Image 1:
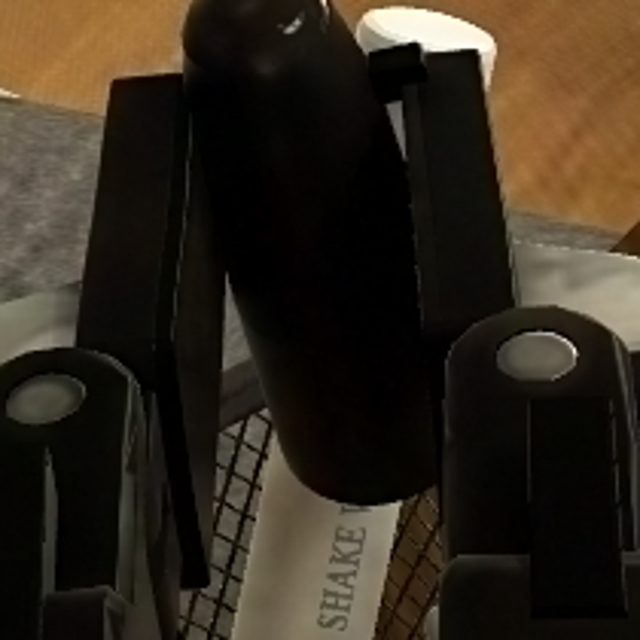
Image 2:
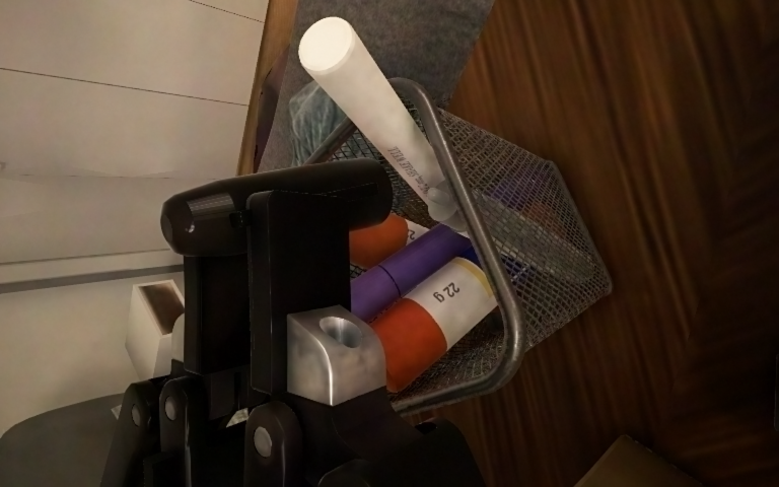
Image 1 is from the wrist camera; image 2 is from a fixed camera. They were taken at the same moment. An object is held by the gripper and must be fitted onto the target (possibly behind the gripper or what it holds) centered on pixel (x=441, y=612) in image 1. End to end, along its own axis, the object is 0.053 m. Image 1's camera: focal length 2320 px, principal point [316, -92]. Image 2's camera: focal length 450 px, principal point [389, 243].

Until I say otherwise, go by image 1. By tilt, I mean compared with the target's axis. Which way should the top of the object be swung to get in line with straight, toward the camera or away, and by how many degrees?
Away from the camera, 9°
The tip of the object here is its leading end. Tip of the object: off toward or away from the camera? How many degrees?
Away, 9°
